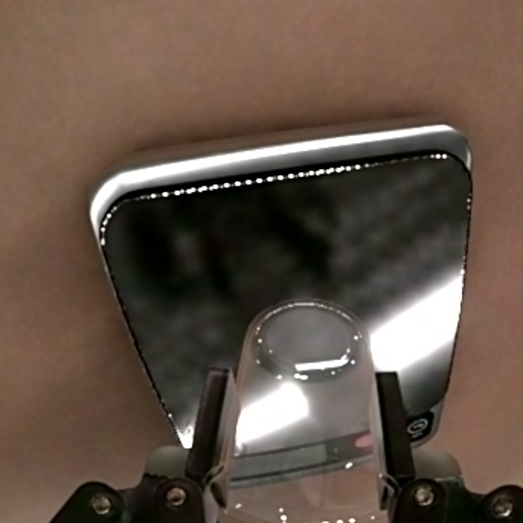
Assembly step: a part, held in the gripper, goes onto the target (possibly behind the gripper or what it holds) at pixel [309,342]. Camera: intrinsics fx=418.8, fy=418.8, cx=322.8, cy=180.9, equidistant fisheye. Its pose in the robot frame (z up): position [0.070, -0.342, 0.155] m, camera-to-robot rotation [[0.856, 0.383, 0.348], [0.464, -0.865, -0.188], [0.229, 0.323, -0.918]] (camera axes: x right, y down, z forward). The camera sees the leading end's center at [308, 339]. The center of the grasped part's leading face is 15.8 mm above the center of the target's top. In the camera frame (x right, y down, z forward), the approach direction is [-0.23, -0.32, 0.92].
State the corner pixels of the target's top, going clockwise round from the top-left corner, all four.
[85, 200], [476, 146], [445, 408], [189, 462]
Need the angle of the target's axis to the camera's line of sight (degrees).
43 degrees
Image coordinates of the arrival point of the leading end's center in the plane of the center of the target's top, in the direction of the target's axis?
[300, 313]
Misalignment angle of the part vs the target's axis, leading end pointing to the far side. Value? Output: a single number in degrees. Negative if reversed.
-1
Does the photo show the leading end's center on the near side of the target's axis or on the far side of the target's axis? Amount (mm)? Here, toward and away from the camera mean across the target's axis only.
near side, 16.1 mm
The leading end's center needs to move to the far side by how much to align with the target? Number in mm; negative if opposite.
16.1
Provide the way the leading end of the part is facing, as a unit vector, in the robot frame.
[0.17, 0.18, -0.97]
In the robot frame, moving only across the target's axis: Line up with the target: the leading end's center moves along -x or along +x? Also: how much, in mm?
+x, 10.7 mm
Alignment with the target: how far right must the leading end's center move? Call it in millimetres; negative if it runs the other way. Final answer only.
0.3
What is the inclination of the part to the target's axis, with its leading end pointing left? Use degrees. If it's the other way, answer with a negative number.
-14
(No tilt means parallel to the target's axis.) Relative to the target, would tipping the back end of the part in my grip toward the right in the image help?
Yes
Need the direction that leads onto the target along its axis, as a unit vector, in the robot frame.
[0.00, 0.00, -1.00]
